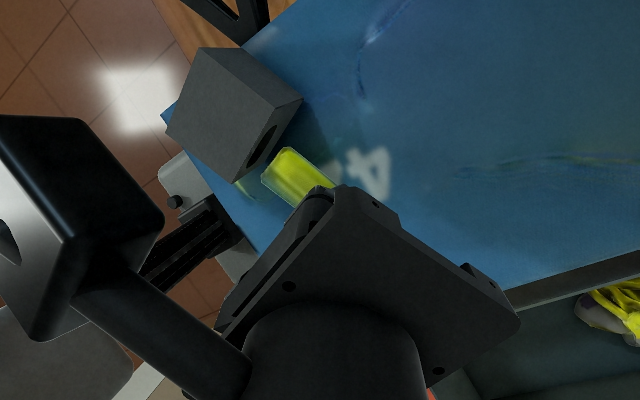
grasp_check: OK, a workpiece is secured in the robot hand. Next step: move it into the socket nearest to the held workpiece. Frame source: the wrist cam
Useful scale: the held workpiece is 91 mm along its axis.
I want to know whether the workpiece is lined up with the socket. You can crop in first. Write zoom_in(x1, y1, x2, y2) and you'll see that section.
zoom_in(220, 110, 320, 210)
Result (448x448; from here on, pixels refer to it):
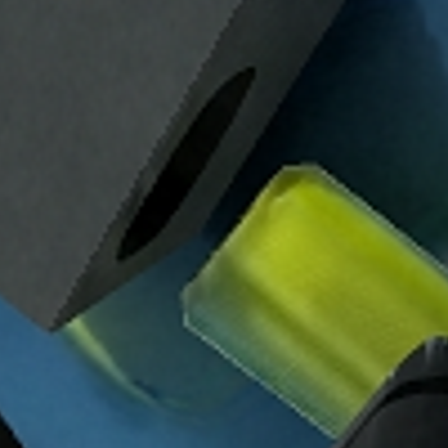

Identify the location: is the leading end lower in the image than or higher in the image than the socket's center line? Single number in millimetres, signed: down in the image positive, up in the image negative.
+2.9

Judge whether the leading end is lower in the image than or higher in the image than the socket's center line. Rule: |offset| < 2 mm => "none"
lower

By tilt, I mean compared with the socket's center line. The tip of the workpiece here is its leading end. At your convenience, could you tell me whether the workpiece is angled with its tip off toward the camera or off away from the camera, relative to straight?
Toward

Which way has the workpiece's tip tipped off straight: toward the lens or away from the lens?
Toward the lens, by 11°.

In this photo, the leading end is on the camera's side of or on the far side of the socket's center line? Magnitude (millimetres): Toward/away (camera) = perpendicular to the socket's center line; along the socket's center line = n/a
Unclear from this view: somewhere between 2.0 mm to the camera's side and 9.0 mm to the far side. I'd look again from closer, or from another side.
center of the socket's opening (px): (185, 166)
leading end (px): (230, 231)
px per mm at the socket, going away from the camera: 1.8
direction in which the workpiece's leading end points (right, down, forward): [-0.77, -0.60, -0.21]
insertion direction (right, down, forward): [-0.79, -0.62, -0.02]
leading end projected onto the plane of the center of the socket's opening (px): (173, 186)
